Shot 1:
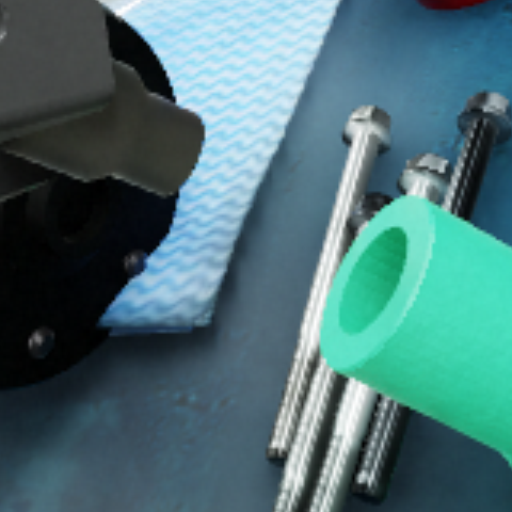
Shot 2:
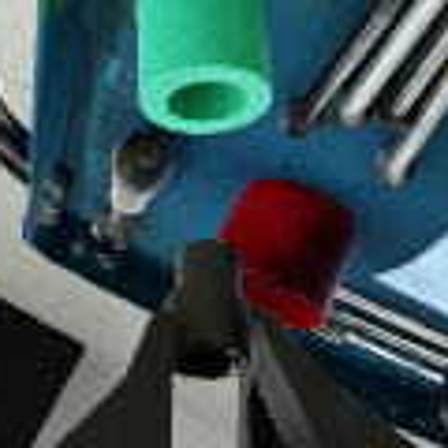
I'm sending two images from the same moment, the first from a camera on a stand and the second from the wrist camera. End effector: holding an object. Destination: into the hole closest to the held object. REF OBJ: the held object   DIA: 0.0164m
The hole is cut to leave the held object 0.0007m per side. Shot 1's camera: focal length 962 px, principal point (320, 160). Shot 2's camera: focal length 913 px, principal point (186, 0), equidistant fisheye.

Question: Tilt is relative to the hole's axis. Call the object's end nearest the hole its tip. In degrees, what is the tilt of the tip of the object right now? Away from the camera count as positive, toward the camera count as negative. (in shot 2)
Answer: +12°
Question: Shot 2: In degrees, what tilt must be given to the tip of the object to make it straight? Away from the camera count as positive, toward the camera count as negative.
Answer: -12°
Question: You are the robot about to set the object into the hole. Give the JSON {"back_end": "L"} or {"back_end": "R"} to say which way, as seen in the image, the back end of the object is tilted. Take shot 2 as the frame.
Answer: {"back_end": "L"}
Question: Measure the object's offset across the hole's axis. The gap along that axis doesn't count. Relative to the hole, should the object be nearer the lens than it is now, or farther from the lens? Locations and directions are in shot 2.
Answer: Nearer
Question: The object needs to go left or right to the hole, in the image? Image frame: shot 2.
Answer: Right
